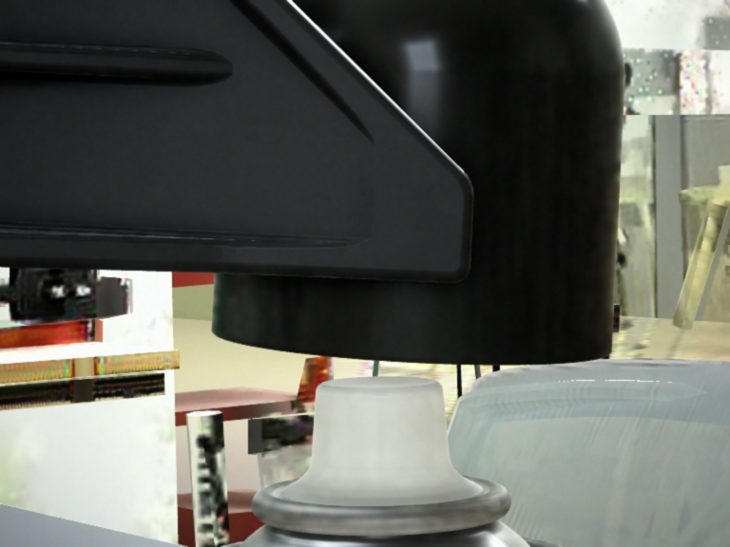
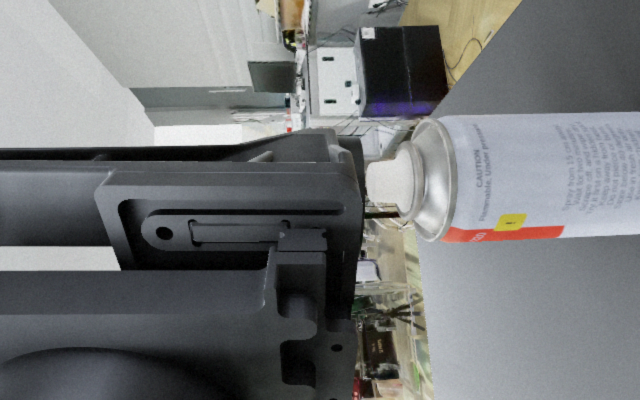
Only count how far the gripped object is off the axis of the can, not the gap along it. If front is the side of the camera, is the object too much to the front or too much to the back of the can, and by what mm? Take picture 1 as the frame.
Too much to the back, 8.9 mm.

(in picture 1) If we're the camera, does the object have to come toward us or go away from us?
toward us

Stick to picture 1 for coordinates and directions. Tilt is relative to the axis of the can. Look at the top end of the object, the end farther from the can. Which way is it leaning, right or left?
Right

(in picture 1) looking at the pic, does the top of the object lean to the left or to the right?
right

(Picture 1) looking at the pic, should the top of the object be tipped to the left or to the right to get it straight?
left

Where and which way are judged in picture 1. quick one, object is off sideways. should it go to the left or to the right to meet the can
to the left
